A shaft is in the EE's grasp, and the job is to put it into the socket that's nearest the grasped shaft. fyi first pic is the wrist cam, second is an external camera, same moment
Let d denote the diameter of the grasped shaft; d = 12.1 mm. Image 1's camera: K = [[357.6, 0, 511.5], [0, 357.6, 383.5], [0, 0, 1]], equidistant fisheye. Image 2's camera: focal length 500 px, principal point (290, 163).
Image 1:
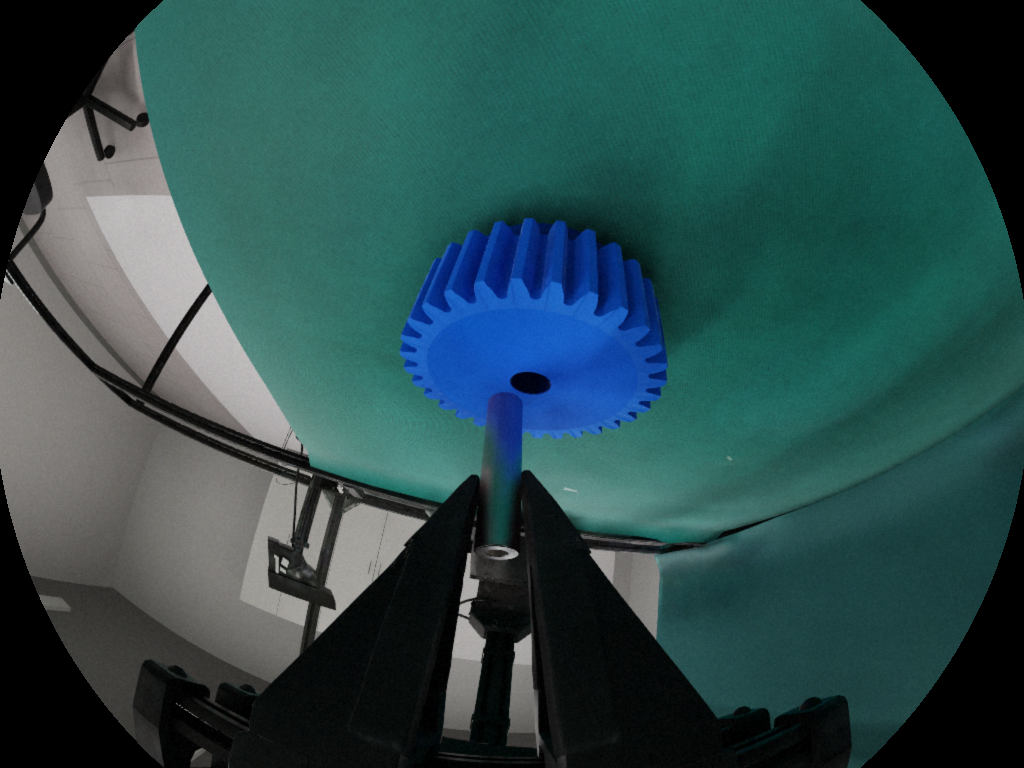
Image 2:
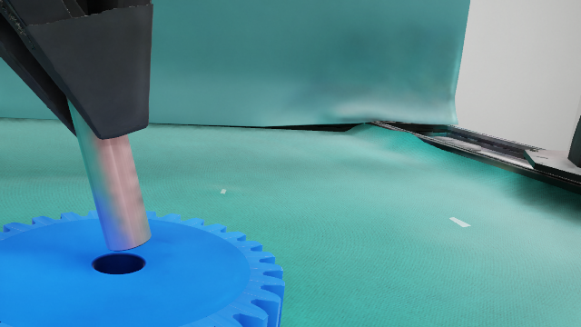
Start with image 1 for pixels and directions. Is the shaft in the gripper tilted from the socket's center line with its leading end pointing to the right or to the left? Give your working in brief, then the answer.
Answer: Leading end at (505, 403)
50 mm back along its center line: (497, 541)
If it were straight, that would be at (480, 549)
The difference has a component of 16.3 px to the right
At about 3.58 px/mm, that's 16.3 / 3.58 = 4.6 mm
Its tail end leans asin(4.6 / 50) = 5° that way, so its leading end points to the left
Answer: left
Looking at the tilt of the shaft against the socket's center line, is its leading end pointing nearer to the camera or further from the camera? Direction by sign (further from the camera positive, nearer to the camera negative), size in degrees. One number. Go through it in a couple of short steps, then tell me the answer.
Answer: If it were straight, the shaft would be seen about 61° from end-on
It's seen about 47° from end-on
Its tail end leans 61 - 47 = 14° nearer to the camera, so its leading end points further from the camera
Answer: 14
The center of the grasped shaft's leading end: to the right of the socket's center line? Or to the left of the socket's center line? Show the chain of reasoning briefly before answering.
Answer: Leading end at (505, 403), socket at (530, 383)
Gap along the axis ≈ 9.7 mm
Pushed straight in, it lands at (509, 380)
Its miss has a component of 21.6 px to the left
Scale that way ≈ 2.77 px/mm
Offset = 21.6 / 2.77 = 7.8 mm
Answer: left
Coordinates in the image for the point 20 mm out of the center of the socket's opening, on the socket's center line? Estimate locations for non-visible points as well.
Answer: (523, 434)
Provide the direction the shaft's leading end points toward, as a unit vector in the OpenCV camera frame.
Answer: [0.03, -0.70, 0.72]
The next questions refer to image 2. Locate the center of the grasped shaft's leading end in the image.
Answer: (129, 241)
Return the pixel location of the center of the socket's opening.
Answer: (119, 262)
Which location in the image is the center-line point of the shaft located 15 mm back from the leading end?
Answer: (116, 190)
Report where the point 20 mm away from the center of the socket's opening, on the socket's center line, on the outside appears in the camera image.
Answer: (122, 197)
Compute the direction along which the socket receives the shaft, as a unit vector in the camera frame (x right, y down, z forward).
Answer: [-0.12, 0.97, 0.22]
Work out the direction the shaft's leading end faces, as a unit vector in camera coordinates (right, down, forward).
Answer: [0.14, 0.95, 0.29]
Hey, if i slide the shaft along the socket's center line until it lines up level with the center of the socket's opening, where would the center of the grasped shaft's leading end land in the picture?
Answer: (127, 274)
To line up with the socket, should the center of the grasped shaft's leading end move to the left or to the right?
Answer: left
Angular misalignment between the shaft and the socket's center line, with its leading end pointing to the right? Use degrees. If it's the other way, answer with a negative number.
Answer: 15
